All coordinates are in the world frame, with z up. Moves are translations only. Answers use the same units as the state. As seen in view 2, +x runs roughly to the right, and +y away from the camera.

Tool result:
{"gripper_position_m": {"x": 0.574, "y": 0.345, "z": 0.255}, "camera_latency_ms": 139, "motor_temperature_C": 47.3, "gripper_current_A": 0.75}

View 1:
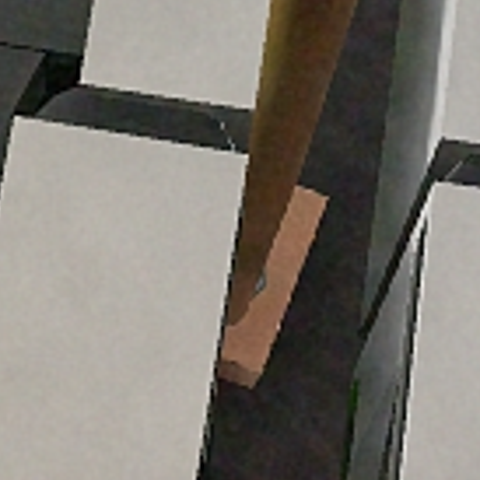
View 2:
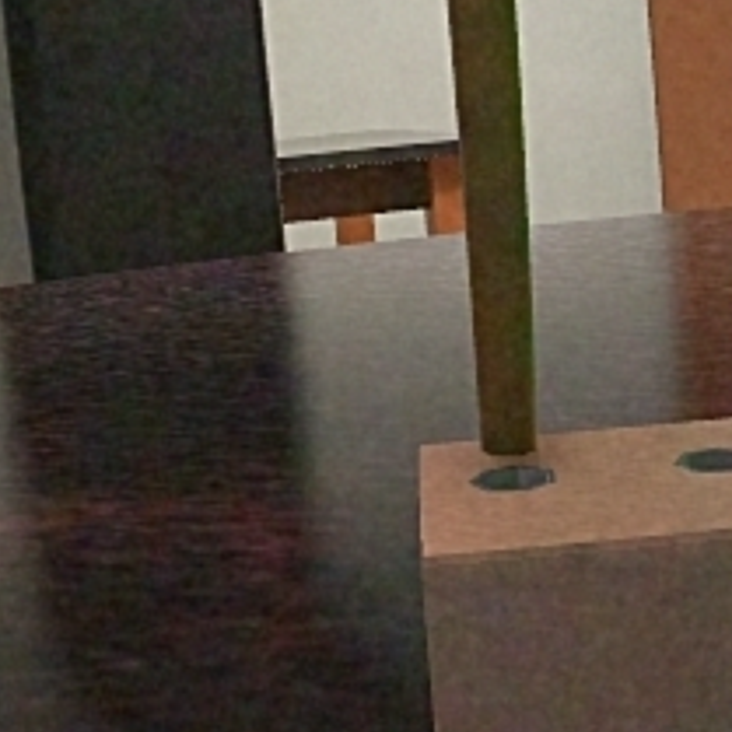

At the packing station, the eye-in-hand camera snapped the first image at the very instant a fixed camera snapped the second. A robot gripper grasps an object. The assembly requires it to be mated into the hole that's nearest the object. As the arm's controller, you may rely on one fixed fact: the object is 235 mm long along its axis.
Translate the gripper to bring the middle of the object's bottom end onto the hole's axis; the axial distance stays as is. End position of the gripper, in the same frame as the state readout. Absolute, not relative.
{"x": 0.574, "y": 0.340, "z": 0.255}
